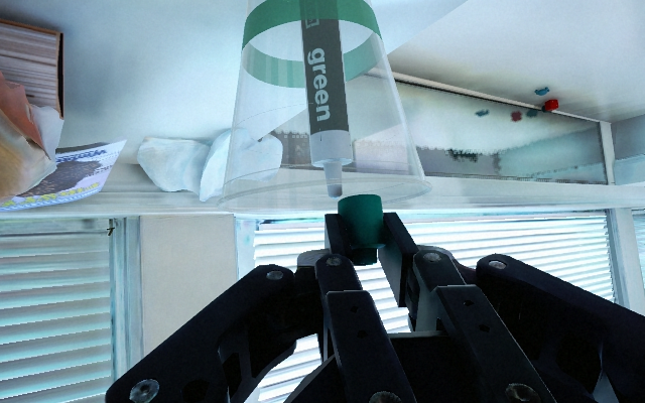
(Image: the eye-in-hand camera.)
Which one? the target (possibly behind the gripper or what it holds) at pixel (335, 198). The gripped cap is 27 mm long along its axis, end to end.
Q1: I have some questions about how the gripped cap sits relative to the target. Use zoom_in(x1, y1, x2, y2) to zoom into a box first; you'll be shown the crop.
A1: zoom_in(310, 170, 420, 280)
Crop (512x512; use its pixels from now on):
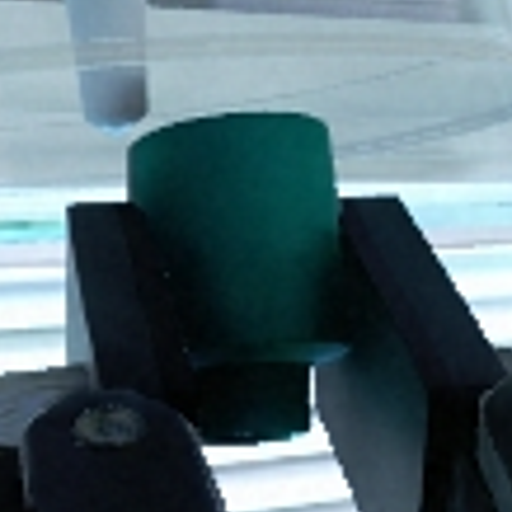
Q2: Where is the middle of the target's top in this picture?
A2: (117, 132)
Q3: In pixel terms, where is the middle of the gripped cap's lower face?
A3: (226, 136)
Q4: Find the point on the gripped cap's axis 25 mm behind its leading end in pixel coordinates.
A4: (249, 414)
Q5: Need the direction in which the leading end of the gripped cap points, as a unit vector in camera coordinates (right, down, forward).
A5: [-0.05, -0.96, 0.27]
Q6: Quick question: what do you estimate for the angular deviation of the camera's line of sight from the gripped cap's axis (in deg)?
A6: 74 deg
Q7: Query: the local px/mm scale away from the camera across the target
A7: 1.4
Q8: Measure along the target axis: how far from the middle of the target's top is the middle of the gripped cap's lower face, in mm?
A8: 1 mm
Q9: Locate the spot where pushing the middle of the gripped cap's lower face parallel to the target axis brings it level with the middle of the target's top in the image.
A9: (225, 119)
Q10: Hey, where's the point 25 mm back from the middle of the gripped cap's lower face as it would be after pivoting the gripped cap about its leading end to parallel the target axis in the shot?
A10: (252, 416)
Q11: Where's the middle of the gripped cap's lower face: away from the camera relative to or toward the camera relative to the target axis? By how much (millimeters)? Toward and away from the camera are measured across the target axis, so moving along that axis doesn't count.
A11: Hard to tell from this view: somewhere between 6 mm toward and 9 mm away. I'd look again from closer, or from another side.
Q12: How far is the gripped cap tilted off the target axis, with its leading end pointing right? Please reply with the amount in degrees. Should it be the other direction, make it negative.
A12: 1
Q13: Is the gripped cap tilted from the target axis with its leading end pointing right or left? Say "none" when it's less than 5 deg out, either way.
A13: none
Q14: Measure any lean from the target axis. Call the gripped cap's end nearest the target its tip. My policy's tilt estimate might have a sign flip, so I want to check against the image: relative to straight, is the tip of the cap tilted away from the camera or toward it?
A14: The tip is tilted away from the camera.
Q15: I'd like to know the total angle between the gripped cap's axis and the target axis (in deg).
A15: 9 deg
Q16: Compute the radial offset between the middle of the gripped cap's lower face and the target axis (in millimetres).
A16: 10 mm
